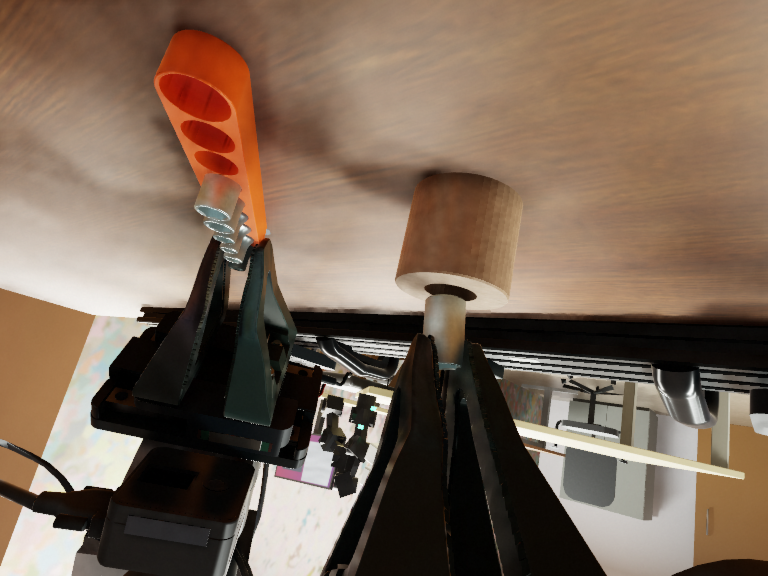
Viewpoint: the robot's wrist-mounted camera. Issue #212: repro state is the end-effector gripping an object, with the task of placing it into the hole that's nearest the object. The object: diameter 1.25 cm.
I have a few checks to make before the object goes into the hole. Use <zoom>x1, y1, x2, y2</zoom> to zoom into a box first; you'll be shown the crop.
<zoom>390, 260, 530, 400</zoom>
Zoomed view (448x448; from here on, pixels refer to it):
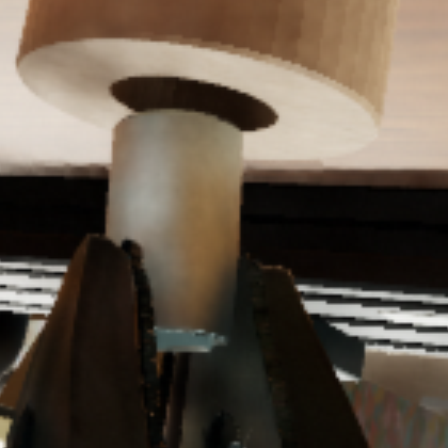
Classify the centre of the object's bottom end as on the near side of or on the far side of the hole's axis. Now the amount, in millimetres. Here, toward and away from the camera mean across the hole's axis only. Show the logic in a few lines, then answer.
Leading end at [178, 128], hole at [193, 105]
Gap along the axis ≈ 2.0 mm
Pushed straight in, it lands at [181, 109]
Its miss has a component of 6.5 px to the far side
Scale that way ≈ 2.96 px/mm
Offset = 6.5 / 2.96 = 2.2 mm
So: far side, 2.2 mm
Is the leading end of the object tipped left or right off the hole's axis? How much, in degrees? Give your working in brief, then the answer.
Leading end at [178, 128]
20 mm back along its center line: [165, 335]
If it were straight, that would be at [139, 333]
The difference has a component of 26.1 px right
At about 10.95 px/mm, that's 26.1 / 10.95 = 2.4 mm
Its tail end leans asin(2.4 / 20) = 7° that way, so its leading end points left
So: left, 7 degrees
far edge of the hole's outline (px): [188, 127]
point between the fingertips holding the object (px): [166, 283]
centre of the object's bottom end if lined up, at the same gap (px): [189, 124]
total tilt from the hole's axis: 7 degrees
